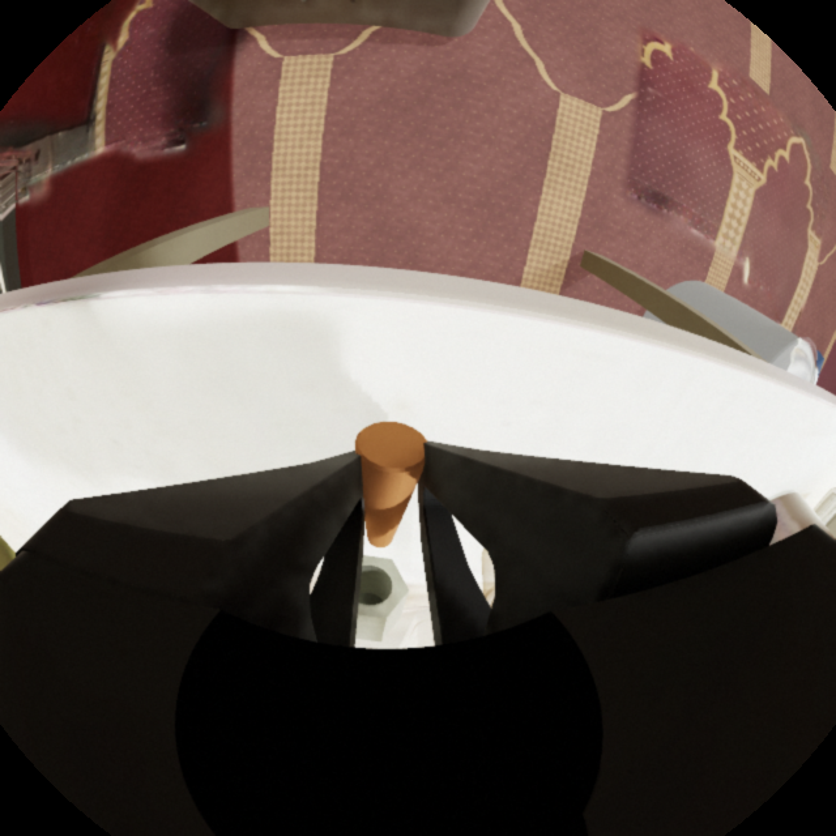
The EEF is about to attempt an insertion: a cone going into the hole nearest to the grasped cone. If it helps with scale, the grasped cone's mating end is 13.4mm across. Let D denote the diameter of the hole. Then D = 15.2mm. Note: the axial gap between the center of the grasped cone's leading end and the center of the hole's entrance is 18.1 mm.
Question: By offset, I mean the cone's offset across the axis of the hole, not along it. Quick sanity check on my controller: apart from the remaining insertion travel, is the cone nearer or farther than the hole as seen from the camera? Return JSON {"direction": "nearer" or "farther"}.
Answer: {"direction": "farther"}
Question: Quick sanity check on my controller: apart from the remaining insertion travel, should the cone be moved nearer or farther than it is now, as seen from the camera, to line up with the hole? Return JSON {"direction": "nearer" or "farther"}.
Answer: {"direction": "nearer"}
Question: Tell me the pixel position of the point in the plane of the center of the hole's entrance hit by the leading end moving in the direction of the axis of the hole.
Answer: x=376, y=566
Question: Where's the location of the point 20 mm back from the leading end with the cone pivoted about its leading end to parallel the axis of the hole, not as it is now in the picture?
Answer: x=384, y=498
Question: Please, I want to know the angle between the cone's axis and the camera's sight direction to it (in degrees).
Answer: 33 degrees
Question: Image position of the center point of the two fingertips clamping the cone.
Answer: x=391, y=468
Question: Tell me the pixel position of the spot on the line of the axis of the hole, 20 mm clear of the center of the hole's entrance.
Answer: x=372, y=555
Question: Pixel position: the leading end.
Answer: x=379, y=539
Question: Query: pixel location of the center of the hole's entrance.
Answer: x=369, y=584
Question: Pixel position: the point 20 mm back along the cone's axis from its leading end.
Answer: x=385, y=498
